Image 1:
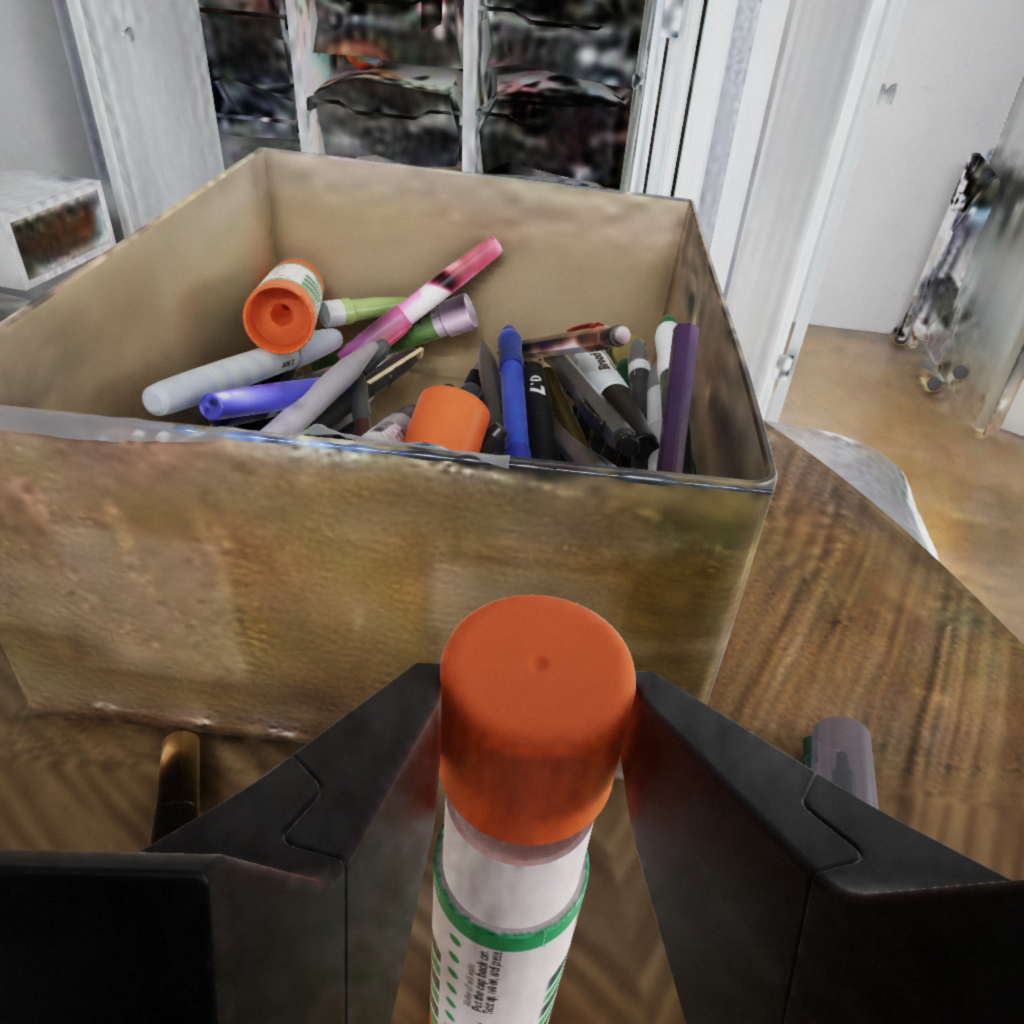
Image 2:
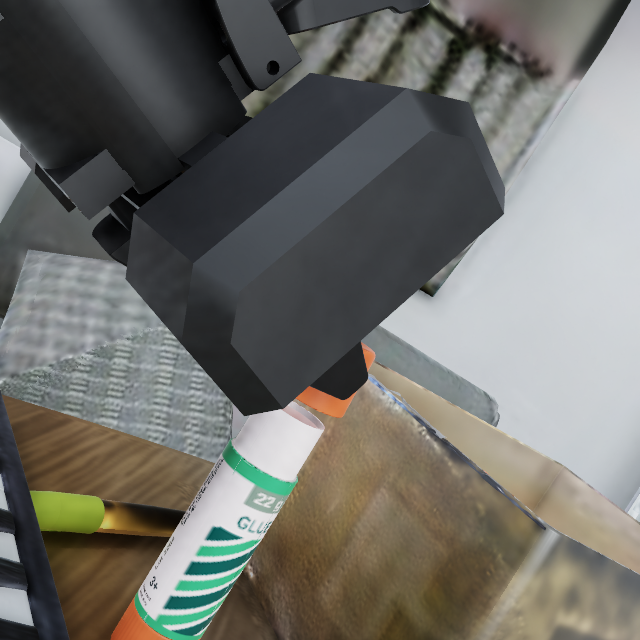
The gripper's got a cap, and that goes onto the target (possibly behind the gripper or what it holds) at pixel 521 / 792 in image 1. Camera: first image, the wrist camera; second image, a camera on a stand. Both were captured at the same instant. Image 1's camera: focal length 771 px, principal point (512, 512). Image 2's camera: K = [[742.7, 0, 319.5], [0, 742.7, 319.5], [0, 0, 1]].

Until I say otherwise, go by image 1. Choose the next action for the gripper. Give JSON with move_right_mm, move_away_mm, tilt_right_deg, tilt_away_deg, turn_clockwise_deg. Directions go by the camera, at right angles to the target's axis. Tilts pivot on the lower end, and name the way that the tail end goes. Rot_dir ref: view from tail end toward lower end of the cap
{"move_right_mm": 0.0, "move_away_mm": -1.6, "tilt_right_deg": 1, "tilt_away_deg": 2, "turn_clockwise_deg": 0}
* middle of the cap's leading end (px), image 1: (526, 761)
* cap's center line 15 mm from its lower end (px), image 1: (534, 699)
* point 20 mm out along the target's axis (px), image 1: (534, 709)
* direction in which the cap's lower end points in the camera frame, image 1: [-0.06, 0.76, 0.64]
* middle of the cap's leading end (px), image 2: (307, 397)
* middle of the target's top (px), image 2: (294, 409)
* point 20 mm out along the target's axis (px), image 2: (326, 357)
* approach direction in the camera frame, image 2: [-0.52, 0.85, 0.08]
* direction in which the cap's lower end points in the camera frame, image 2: [-0.48, 0.87, 0.08]
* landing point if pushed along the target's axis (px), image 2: (298, 411)
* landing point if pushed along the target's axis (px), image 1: (523, 782)
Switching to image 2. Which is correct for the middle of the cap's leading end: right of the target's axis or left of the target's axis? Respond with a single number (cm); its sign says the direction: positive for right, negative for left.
0.14
